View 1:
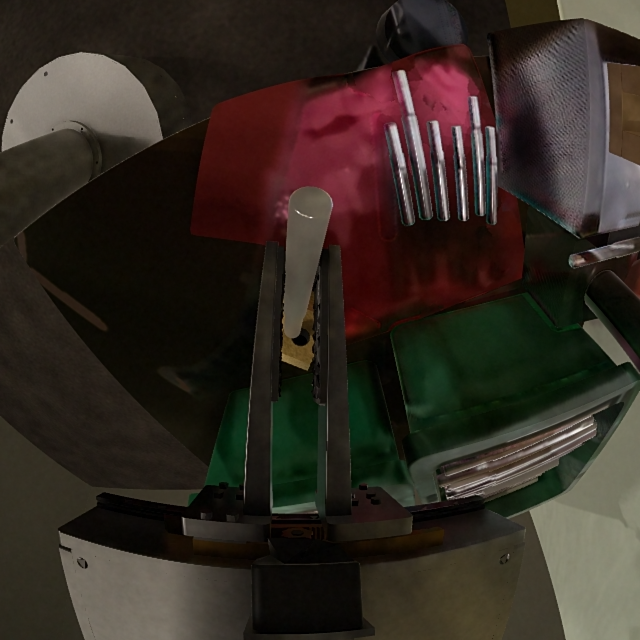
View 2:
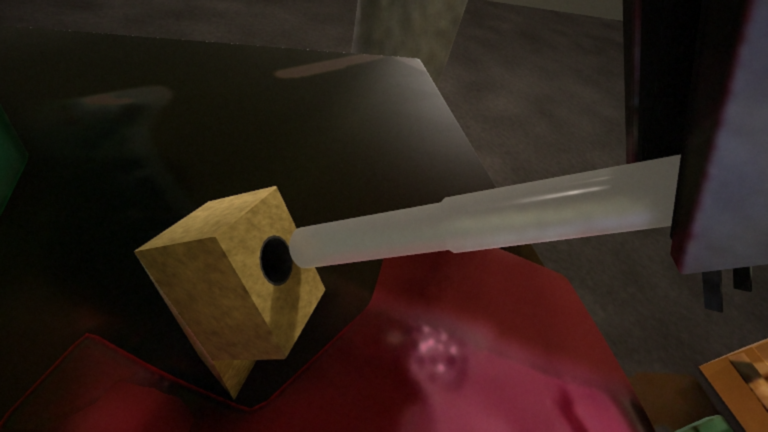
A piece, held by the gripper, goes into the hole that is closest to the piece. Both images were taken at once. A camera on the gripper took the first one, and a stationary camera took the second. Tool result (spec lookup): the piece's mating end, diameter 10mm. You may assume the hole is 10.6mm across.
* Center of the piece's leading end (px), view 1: [292, 330]
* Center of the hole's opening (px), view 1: [300, 337]
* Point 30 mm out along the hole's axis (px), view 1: [304, 322]
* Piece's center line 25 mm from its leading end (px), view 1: [293, 318]
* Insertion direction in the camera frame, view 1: [-0.12, 0.31, 0.95]
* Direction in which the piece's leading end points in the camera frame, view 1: [-0.12, 0.30, 0.95]
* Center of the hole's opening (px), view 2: [277, 260]
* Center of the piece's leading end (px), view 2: [299, 248]
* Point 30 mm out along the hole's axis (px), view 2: [399, 242]
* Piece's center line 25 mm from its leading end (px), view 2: [394, 233]
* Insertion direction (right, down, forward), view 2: [-0.93, 0.16, 0.34]
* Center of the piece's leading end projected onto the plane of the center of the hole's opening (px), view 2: [291, 249]
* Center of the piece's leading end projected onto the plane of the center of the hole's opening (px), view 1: [292, 331]
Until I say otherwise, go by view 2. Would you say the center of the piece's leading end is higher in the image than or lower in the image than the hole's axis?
Higher
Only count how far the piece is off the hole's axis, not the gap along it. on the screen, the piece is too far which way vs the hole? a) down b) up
b
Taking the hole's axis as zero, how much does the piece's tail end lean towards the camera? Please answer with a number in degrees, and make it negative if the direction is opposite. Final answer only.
0
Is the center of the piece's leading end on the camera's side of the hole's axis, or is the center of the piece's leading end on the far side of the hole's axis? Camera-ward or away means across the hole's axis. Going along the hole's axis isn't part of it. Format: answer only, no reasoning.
Far side
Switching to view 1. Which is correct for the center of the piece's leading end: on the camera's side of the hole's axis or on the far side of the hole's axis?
Far side
